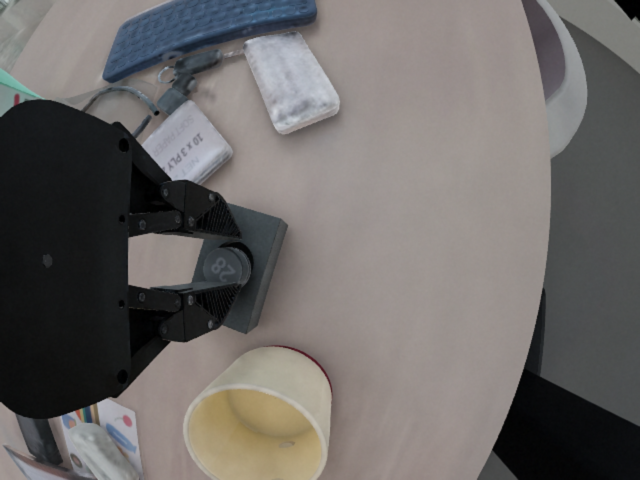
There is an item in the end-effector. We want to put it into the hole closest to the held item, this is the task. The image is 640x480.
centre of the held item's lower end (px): [231, 268]
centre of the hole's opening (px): [232, 262]
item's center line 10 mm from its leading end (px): [225, 269]
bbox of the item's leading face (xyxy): [212, 247, 251, 289]
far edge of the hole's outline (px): [212, 262]
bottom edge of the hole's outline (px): [232, 284]
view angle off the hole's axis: 20°
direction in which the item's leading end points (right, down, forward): [0.06, 0.06, 1.00]
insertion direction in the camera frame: [0.04, 0.09, 0.99]
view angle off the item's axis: 21°
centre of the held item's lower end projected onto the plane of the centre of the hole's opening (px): [232, 268]

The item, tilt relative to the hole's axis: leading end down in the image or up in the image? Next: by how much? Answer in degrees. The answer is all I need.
2° up
